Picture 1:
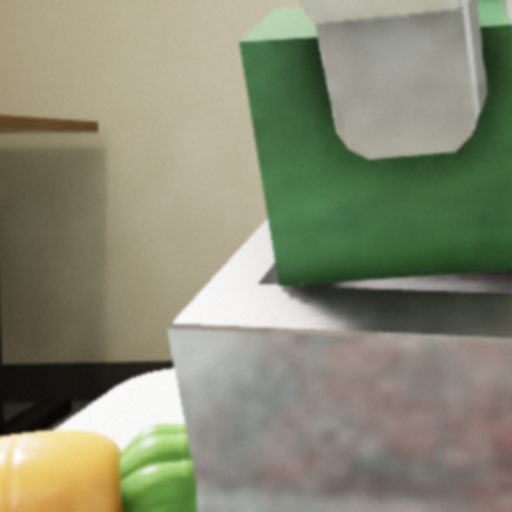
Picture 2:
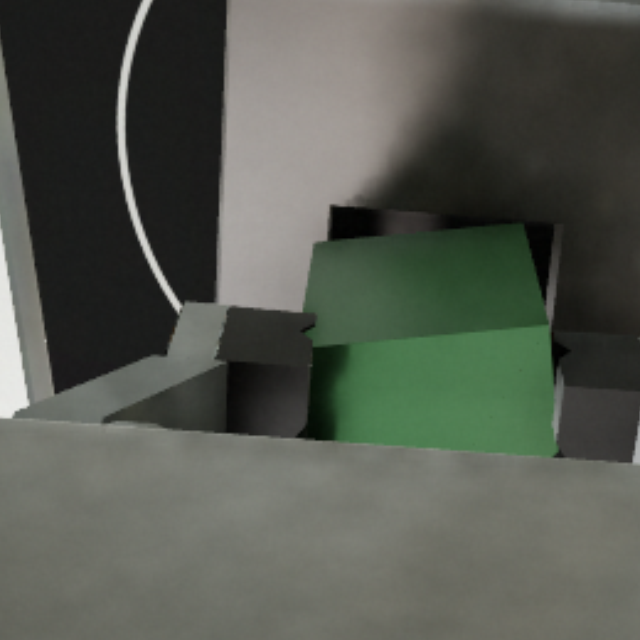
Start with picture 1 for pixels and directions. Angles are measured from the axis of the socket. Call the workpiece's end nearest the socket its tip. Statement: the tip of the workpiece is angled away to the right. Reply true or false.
true
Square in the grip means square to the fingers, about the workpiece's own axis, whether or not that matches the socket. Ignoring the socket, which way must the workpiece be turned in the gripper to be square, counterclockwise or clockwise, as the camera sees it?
It must be turned clockwise in the gripper.
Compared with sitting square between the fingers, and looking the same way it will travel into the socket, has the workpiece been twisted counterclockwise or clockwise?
counterclockwise
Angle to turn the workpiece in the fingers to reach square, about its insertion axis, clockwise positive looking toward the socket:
+10.3°
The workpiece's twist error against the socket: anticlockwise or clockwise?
The twist error is anticlockwise.
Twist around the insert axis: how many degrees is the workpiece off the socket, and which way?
10.2°, counterclockwise
